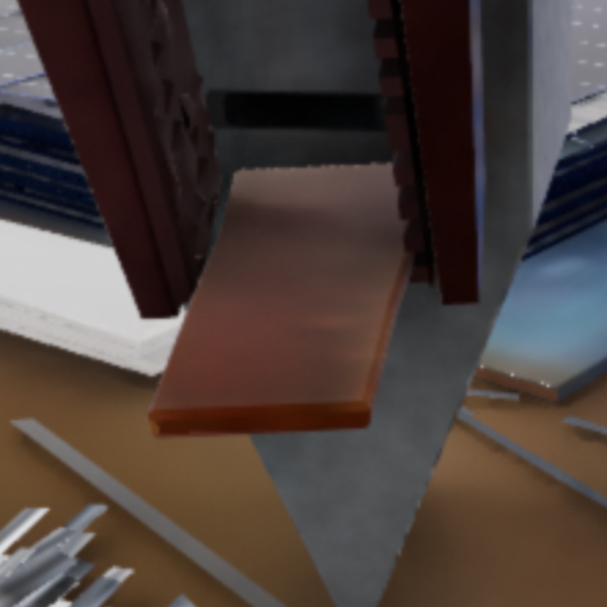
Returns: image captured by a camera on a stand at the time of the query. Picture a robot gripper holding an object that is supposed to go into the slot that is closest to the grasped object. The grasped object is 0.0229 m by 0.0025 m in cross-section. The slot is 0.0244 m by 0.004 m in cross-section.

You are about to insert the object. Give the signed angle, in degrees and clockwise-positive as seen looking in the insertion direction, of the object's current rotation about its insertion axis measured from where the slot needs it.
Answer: -2°

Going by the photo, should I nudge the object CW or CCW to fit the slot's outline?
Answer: Nudge it 2° CW.

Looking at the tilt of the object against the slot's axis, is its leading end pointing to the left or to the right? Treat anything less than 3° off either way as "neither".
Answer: left

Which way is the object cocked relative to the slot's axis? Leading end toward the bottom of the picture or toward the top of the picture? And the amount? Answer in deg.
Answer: 0°

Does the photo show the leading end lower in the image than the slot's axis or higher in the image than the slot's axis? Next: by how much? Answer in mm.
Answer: 6 mm lower

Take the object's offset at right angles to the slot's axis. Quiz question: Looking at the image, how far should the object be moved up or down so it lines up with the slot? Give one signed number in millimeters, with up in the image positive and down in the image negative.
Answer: +6 mm

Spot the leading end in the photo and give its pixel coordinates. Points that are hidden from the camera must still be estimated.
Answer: (333, 174)

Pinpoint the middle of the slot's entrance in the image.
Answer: (323, 111)

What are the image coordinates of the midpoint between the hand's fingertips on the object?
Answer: (317, 238)

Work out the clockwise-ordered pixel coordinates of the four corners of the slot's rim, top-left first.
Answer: (222, 92), (424, 96), (425, 130), (225, 125)

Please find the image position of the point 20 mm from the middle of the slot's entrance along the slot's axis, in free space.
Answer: (281, 161)

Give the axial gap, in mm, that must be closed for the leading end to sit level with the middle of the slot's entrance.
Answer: 7 mm

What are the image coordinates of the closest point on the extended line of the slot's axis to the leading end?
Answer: (310, 127)

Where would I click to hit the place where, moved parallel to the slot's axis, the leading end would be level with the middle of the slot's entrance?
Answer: (345, 157)

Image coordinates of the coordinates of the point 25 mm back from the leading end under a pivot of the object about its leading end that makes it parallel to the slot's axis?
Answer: (279, 249)
